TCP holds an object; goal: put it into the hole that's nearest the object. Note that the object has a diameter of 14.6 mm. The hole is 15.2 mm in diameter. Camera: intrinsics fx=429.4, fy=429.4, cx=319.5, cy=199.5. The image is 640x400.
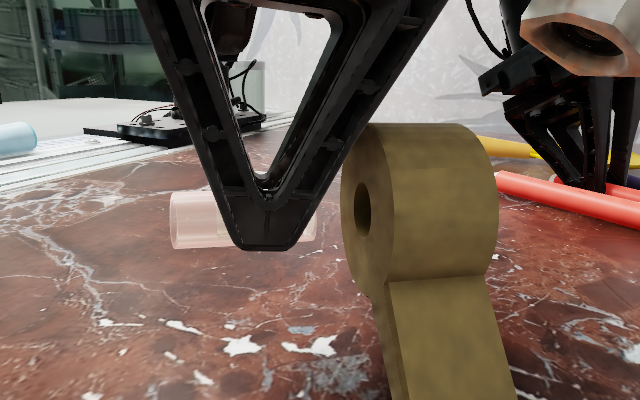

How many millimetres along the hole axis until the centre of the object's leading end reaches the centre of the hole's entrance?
13.3 mm
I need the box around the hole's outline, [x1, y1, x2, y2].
[353, 182, 371, 238]
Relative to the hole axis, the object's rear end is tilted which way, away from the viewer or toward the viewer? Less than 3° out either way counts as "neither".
neither
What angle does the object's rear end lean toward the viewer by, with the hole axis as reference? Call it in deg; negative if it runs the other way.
-1
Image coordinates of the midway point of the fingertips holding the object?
(262, 233)
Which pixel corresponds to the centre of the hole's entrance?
(361, 210)
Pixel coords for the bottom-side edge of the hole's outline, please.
(363, 238)
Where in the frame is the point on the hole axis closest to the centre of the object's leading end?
(313, 212)
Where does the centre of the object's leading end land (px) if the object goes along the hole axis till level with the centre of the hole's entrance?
(358, 212)
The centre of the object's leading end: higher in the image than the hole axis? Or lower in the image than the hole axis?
Lower
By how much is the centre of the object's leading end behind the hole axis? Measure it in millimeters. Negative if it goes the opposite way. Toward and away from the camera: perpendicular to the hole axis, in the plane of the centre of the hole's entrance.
+2.9
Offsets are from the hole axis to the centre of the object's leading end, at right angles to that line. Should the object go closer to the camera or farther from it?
Closer
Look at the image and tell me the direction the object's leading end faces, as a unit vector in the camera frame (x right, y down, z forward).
[0.98, -0.03, 0.20]
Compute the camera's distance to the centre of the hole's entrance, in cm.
11.7 cm
